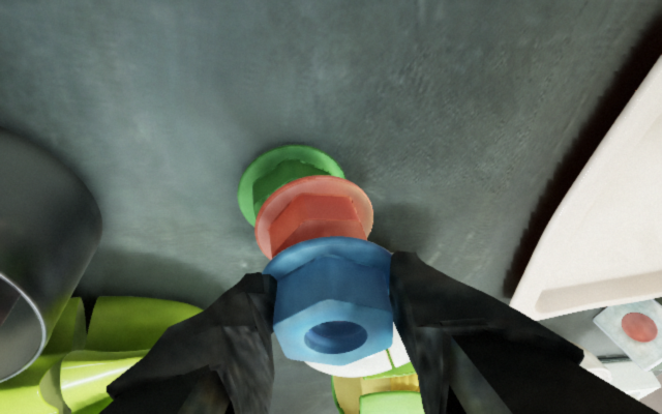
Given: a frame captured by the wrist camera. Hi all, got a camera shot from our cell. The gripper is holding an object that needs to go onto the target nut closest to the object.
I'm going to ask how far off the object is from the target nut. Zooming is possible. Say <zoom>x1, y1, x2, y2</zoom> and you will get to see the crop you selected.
<zoom>180, 130, 400, 350</zoom>
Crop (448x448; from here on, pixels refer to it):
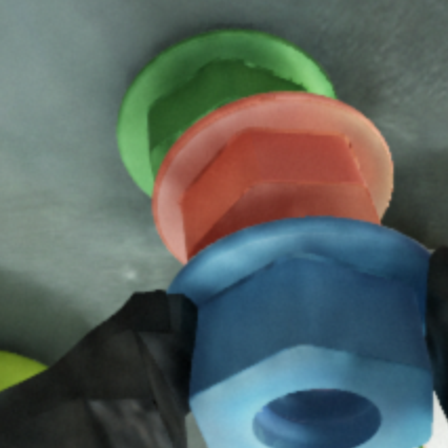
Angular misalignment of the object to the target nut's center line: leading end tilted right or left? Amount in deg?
10° right
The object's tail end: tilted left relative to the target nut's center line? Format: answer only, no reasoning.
yes
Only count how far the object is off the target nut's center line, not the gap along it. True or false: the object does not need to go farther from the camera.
True
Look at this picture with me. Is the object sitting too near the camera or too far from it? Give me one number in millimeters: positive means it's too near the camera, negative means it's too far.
-1.6 mm
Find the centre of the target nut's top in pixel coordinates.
(292, 258)
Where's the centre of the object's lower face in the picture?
(309, 317)
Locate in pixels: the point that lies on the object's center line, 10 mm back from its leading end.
(314, 395)
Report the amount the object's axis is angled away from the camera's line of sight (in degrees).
53
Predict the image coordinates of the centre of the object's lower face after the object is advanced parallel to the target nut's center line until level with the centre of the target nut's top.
(295, 267)
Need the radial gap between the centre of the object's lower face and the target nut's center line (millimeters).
1.6
